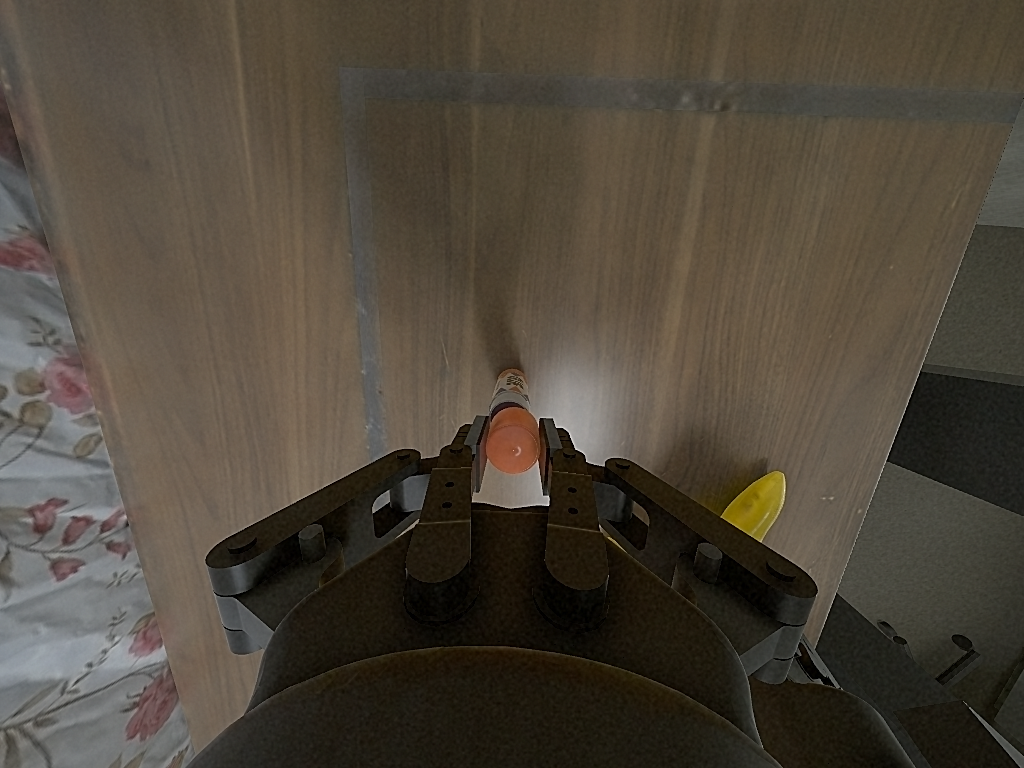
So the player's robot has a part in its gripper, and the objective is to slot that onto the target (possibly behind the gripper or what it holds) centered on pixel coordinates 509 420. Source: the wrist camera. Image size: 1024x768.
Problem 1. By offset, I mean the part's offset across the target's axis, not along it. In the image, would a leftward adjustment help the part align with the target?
Yes
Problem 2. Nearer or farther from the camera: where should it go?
nearer
